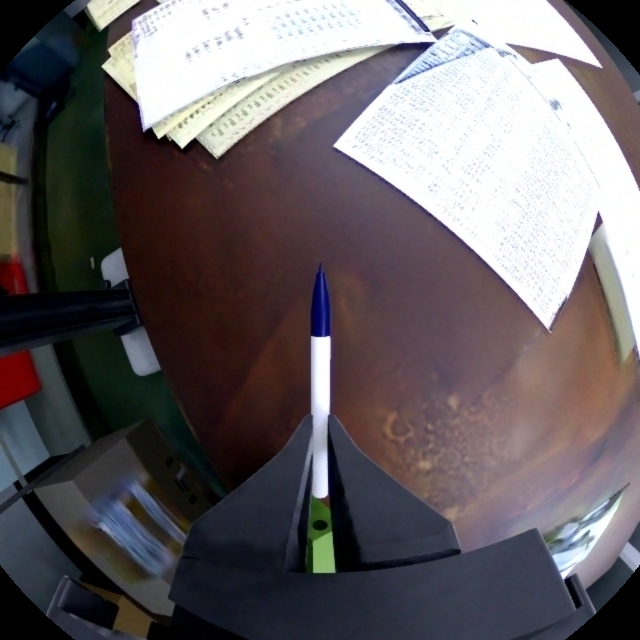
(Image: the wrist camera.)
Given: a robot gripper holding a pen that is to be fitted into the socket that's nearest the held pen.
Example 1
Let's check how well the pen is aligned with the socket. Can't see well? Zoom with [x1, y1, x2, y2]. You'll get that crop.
[250, 420, 380, 550]
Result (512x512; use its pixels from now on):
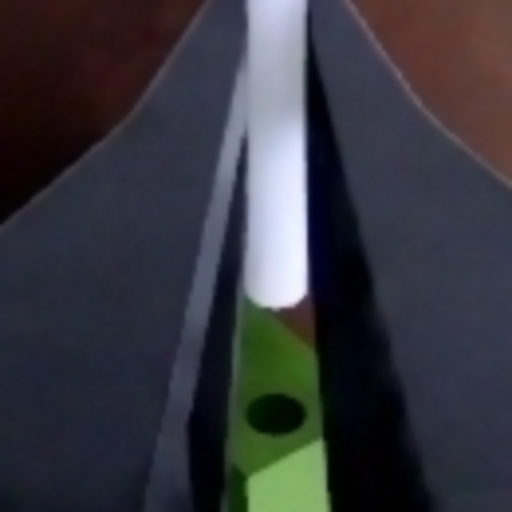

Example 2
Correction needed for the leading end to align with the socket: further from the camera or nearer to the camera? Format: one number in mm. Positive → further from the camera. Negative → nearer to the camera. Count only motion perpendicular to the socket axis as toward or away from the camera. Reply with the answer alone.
1.6

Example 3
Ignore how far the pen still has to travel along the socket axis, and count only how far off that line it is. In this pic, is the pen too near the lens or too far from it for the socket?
Too near

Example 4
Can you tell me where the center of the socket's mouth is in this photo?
(275, 414)

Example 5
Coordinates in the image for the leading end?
(276, 288)

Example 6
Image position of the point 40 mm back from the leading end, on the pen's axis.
(276, 21)

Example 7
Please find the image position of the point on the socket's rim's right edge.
(306, 414)

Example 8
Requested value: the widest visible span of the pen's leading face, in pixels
61 px

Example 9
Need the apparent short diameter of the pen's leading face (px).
39 px

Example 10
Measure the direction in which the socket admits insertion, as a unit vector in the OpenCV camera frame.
[-0.01, 0.99, 0.12]

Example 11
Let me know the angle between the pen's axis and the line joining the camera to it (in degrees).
47°

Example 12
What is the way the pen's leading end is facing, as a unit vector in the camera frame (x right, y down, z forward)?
[0.00, 0.99, 0.13]

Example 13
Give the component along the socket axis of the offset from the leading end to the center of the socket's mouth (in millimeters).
27.2 mm

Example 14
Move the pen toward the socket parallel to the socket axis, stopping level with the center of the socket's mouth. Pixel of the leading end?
(274, 422)
